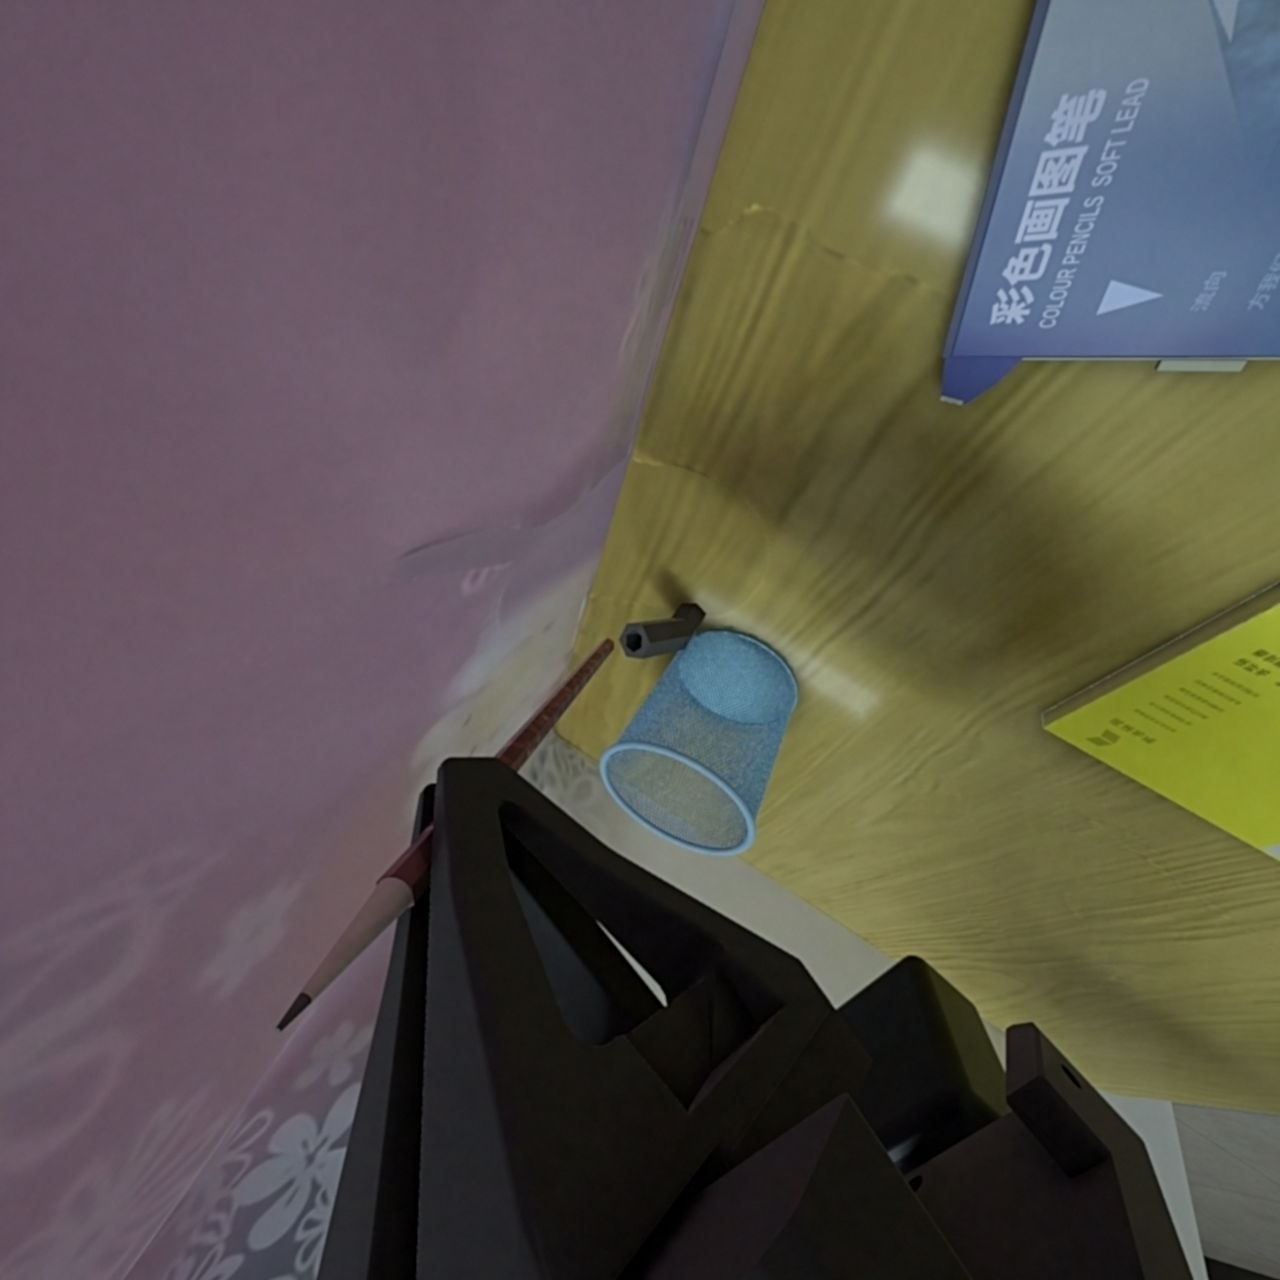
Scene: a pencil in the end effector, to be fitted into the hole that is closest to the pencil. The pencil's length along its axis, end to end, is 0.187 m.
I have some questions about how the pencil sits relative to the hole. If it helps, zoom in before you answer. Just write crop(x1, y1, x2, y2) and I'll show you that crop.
crop(530, 600, 650, 720)
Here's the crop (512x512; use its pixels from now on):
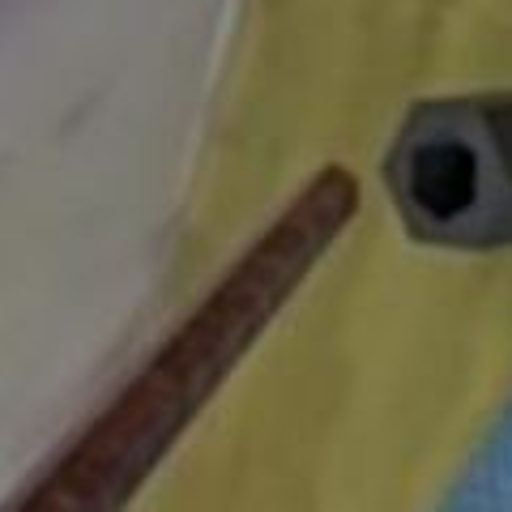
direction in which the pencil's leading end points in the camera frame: [0.15, -0.24, 0.96]
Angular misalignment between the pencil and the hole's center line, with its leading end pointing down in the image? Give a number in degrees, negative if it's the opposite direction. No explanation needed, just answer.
-12.0
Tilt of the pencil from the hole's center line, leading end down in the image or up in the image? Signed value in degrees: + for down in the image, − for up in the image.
-12.0
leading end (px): (332, 191)
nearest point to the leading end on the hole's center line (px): (318, 197)
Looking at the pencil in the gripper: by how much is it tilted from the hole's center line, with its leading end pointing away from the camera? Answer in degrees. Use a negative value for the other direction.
26.0
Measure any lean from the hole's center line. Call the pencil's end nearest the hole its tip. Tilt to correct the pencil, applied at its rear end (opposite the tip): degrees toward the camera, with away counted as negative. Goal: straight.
-26.0°
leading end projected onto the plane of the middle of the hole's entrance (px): (457, 170)
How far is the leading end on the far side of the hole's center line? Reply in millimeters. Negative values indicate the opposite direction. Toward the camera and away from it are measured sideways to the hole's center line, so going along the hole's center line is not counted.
-2.3
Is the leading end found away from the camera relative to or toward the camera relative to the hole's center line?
toward
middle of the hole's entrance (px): (443, 176)
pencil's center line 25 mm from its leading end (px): (281, 251)
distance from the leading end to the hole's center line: 2.3 mm
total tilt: 28.5 deg
